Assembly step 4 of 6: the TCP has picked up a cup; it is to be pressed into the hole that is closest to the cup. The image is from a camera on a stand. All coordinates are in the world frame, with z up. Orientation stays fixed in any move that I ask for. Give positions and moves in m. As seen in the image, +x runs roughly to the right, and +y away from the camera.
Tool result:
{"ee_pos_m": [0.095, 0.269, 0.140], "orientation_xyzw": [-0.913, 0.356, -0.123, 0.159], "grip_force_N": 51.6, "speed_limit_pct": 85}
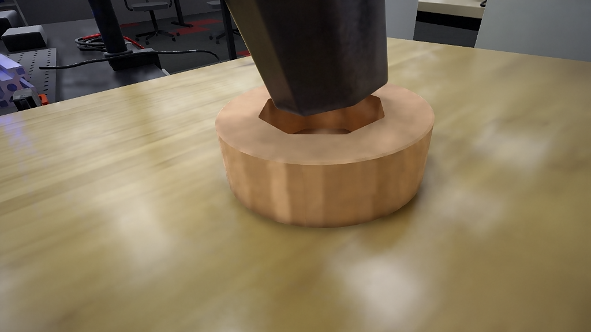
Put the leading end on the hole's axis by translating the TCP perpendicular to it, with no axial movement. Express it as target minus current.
[-0.005, -0.002, 0.000]

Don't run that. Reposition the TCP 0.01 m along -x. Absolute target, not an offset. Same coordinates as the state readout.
[0.085, 0.269, 0.140]
